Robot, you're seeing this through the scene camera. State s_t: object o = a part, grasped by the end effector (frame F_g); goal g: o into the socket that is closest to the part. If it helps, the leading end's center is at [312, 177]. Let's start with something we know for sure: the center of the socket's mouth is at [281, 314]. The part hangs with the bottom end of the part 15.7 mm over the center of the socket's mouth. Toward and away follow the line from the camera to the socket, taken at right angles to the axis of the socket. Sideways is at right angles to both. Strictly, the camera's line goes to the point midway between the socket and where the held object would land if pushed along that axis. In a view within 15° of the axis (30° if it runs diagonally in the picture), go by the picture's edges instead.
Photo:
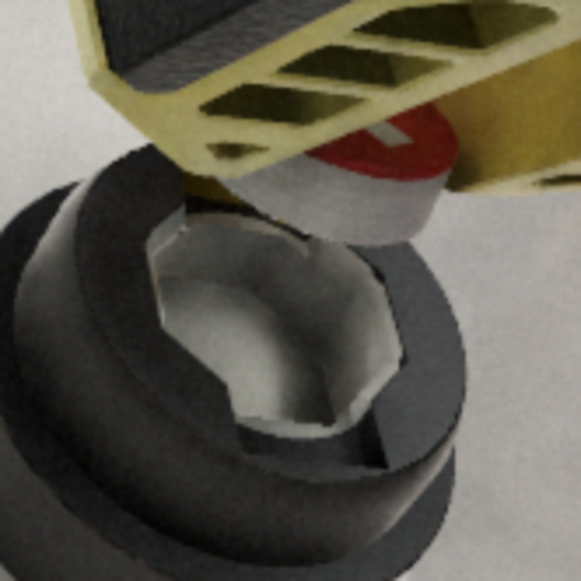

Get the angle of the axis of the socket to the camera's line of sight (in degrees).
48
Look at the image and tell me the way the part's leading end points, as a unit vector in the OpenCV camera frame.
[-0.33, 0.83, 0.46]
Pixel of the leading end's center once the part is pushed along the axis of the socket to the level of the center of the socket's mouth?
[237, 285]
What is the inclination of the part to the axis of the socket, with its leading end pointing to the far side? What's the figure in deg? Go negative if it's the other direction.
-12
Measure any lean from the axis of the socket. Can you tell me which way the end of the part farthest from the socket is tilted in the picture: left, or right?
Left
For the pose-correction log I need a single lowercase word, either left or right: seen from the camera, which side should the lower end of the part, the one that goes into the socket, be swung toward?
left
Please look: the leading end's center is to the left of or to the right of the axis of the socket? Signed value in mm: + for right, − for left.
-5.0
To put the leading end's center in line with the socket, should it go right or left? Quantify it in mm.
5.0 mm right
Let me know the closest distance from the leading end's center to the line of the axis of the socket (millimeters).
5.0
